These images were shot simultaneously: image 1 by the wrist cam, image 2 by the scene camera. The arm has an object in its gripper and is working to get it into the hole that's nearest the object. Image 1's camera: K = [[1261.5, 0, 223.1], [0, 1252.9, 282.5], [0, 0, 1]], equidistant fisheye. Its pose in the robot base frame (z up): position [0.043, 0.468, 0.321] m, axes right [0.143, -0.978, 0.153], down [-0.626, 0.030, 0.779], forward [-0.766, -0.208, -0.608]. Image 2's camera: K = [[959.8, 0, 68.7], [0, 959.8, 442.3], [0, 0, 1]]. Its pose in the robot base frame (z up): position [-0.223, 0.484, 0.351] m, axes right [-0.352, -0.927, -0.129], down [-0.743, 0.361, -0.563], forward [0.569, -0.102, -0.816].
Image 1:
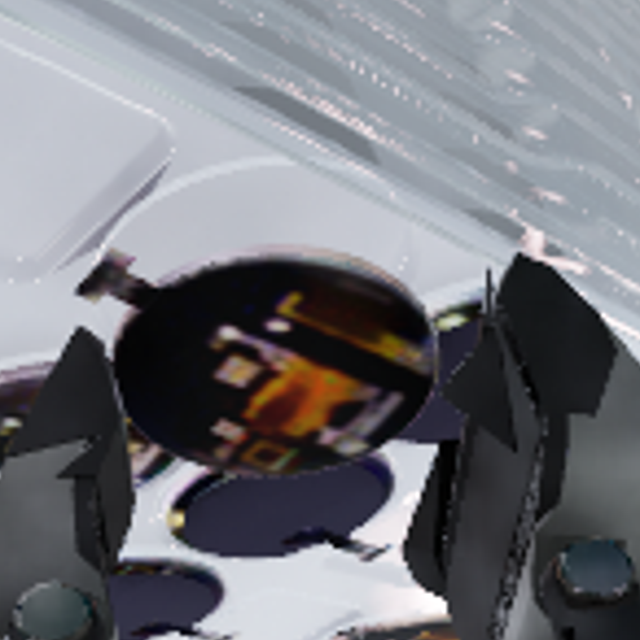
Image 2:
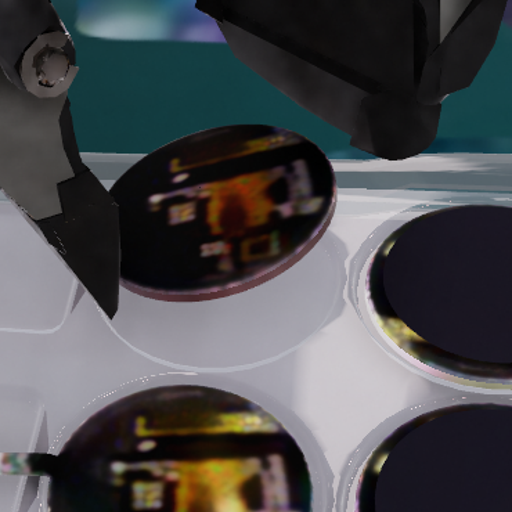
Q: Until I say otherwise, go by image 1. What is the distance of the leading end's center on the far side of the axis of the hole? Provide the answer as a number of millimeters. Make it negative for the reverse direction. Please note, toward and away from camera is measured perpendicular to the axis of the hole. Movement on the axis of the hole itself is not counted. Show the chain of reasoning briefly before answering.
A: Image 1: leading end at [274, 361], hole at [257, 281]
Image 2: leading end at [212, 215], hole at [215, 272]
Let g be the gap along the axis, d the offset away from image 1's camera, and s the offset to the right in image 1
s ≈ -0.1 mm
In image 1 it looks 11.6 mm out along the axis: 0.8 g + 0.6 d = 11.6
In image 2 it looks 10.6 mm out along the axis: 0.7 g - 0.53 d + 0.48 s = 10.6
Solving: g = 14.9 mm, d = -0.5 mm
Answer: -0.5
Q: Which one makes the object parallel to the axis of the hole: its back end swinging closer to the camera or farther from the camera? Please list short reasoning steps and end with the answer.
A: If it were straight, the object would be seen about 57° from end-on
It's seen about 48° from end-on
Its back end leans 57 - 48 = 9° closer to the camera, so its leading end points farther from the camera
Answer: farther
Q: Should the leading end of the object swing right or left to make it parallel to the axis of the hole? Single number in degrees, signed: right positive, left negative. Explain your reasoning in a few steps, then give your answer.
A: Leading end at [274, 361]
10 mm back along its center line: [276, 416]
If it were straight, that would be at [287, 421]
The difference has a component of 9.1 px left
At about 7.42 px/mm, that's 9.1 / 7.42 = 1.2 mm
Its back end leans asin(1.2 / 10) = 7° that way, so its leading end points right
Answer: -7
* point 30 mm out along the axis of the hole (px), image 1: [295, 455]
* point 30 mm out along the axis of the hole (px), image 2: [214, 151]
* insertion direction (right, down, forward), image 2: [0.13, 0.56, 0.82]
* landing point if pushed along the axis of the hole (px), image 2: [213, 270]
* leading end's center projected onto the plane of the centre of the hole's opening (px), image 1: [256, 279]
